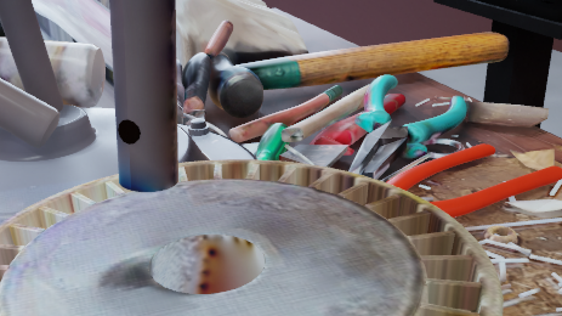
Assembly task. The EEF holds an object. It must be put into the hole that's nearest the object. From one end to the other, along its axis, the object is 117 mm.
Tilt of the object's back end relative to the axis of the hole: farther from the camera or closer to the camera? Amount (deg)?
Farther, 2 degrees

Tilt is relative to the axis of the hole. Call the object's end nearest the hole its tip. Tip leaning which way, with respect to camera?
Toward the camera.

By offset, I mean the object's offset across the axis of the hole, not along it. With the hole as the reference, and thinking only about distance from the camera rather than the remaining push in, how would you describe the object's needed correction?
Closer to the camera

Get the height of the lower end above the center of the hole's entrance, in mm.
18.0 mm

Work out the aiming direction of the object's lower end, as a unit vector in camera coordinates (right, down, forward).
[0.02, 0.91, 0.41]

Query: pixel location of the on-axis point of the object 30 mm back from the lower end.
[144, 52]

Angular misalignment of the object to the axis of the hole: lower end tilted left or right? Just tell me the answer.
Left

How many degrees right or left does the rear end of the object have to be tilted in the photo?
4° left.

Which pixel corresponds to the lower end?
[148, 181]

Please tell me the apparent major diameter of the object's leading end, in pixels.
60 px

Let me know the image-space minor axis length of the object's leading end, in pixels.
22 px

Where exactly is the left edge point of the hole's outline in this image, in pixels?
[148, 267]

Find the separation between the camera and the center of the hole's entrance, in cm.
16.6 cm

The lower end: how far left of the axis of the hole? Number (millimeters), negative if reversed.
11.8

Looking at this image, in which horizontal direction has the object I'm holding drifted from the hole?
To the left.

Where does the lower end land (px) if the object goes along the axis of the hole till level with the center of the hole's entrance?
[156, 248]

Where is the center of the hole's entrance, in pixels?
[206, 262]
